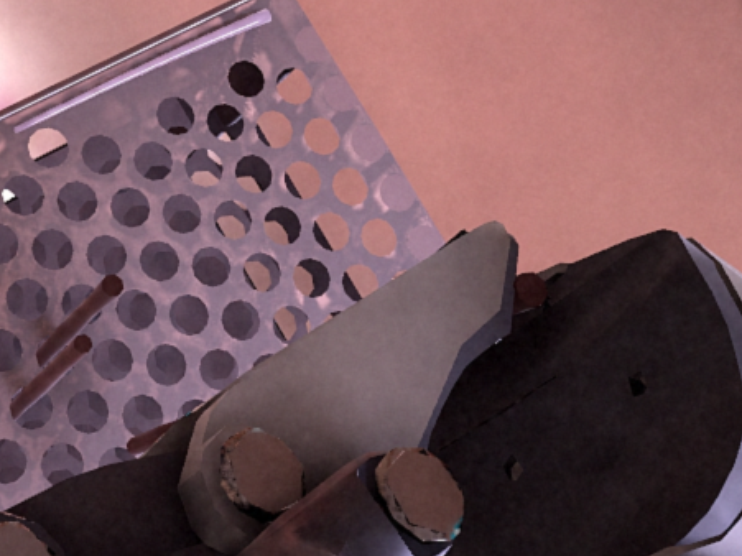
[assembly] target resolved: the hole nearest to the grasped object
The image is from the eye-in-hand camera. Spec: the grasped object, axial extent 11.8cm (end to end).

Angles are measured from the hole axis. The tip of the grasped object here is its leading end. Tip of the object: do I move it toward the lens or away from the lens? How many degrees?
Away from the lens, 2°
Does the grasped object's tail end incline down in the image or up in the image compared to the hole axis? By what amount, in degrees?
0°
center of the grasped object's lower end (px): (135,446)
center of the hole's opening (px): (118,469)
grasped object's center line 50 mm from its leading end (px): (250,400)
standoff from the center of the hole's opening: 11 mm
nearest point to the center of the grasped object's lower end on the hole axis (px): (137,462)
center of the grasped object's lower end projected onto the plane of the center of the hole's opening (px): (116,453)
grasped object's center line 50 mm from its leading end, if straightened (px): (241,405)
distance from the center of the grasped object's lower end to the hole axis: 3 mm
